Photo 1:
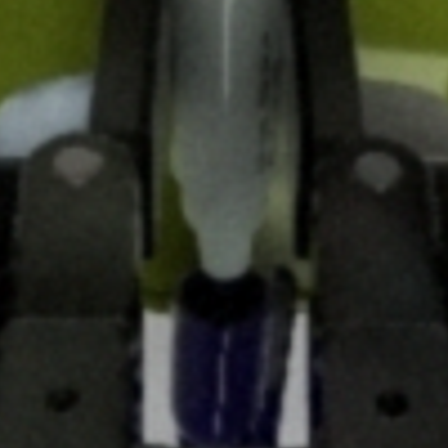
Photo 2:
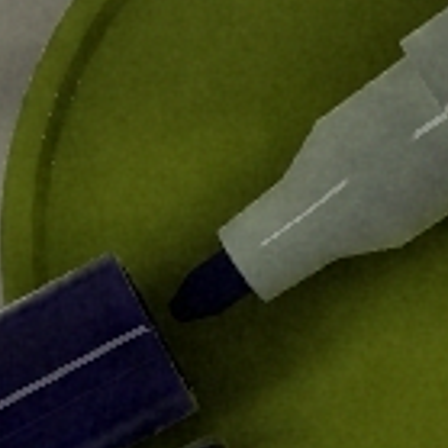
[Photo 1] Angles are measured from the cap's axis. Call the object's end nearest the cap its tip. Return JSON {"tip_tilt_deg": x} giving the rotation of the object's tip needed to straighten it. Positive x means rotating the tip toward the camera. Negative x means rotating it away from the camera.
{"tip_tilt_deg": 10.3}

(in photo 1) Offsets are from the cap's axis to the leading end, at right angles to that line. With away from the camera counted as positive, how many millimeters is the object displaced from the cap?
-1.5 mm

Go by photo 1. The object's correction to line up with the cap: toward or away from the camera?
Away

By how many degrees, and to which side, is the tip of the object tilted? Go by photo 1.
2.5° to the right
